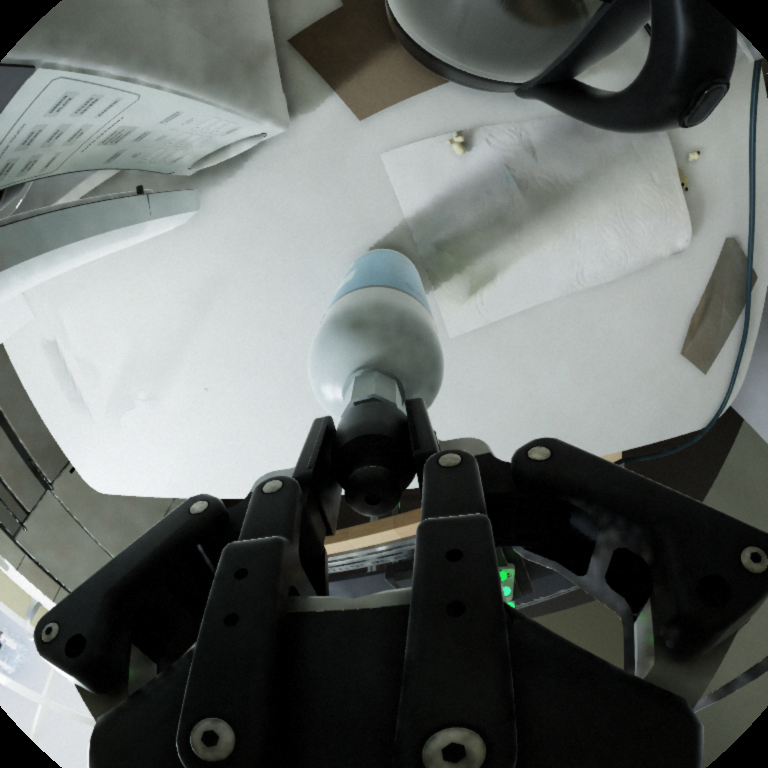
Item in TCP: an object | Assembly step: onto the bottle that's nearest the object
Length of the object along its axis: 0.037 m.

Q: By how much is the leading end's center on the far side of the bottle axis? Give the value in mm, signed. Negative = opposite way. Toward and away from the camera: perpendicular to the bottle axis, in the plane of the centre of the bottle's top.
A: 2.7

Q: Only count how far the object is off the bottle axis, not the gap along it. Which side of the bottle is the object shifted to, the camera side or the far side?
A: The far side, 2.7 mm.

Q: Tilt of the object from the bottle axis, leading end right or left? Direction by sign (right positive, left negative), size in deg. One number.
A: -1

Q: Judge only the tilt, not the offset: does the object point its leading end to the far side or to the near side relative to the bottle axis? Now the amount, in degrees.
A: 12° to the far side

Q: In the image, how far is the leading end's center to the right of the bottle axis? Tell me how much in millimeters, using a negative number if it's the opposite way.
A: 1.7

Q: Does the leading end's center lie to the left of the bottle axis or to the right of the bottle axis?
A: right

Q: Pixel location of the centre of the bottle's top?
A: (371, 419)

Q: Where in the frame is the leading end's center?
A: (375, 435)

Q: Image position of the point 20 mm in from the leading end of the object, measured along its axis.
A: (374, 465)

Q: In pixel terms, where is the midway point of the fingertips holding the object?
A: (373, 433)

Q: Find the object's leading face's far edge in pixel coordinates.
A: (372, 468)

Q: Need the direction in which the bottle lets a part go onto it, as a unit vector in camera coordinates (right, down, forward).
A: [0.02, -0.52, 0.85]

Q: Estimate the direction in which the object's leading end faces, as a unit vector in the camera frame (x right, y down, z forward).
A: [-0.01, -0.32, 0.95]

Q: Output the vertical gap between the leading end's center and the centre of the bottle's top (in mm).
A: 5.8

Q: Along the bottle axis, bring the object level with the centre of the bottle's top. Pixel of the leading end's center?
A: (375, 425)
